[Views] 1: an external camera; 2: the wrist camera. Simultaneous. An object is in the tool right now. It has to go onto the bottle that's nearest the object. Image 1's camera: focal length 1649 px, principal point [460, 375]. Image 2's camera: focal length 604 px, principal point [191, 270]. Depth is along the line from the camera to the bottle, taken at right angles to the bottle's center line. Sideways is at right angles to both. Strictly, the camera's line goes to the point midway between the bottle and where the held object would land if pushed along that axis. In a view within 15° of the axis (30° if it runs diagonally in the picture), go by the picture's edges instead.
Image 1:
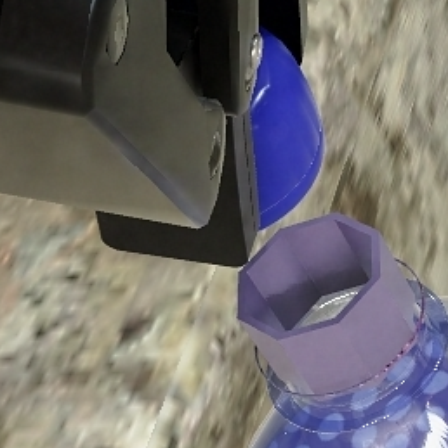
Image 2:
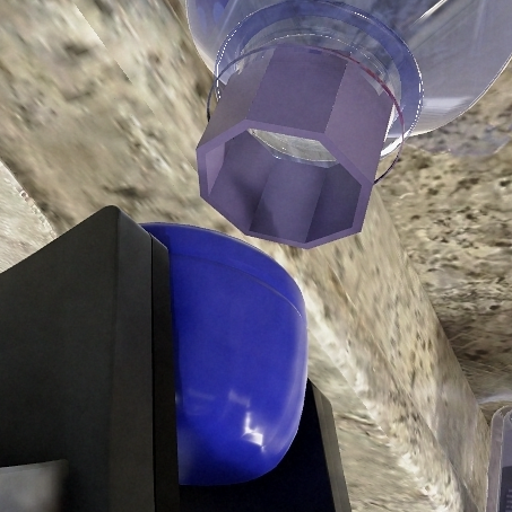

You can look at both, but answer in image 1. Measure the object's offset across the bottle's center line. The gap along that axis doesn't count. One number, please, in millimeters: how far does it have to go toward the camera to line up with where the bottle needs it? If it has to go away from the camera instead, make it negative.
+7 mm

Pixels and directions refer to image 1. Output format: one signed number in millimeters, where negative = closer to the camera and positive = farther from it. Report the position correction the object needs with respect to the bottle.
-7

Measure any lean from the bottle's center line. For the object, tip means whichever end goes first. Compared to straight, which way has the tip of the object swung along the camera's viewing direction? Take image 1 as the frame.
Away from the camera

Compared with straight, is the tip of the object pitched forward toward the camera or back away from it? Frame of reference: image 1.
The tip is pitched back away from the camera.

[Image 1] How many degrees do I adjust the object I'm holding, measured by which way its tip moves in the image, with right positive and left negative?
4°

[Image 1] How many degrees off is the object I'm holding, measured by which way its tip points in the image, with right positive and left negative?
-4°

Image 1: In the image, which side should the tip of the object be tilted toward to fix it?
Right

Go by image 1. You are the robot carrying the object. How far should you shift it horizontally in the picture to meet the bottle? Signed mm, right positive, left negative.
+1 mm

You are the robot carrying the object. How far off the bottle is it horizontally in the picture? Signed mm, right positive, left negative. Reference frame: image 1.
-1 mm

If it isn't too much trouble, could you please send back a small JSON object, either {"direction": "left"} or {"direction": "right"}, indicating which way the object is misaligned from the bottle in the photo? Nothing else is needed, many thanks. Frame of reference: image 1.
{"direction": "left"}
